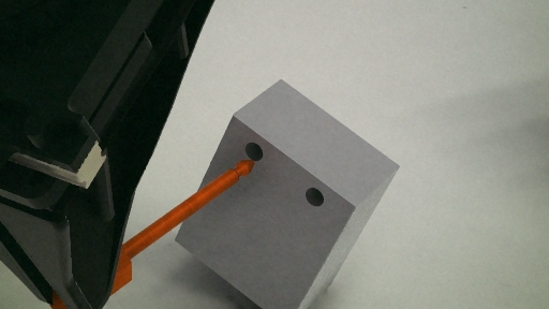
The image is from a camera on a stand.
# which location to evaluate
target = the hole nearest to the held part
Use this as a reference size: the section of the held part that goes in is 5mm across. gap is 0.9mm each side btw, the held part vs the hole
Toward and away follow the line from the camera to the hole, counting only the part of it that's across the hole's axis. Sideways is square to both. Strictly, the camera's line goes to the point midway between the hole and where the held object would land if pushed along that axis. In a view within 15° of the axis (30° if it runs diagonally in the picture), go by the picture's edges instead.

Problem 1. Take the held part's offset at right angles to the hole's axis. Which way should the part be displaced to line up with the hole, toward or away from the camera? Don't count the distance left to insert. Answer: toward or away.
toward
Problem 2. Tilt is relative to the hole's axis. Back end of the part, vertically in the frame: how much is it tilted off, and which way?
2°, up
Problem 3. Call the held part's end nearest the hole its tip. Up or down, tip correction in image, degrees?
Up 2°
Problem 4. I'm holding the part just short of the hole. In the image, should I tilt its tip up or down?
Up
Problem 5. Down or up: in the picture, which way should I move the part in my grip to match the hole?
up
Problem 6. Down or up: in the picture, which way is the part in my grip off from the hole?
down
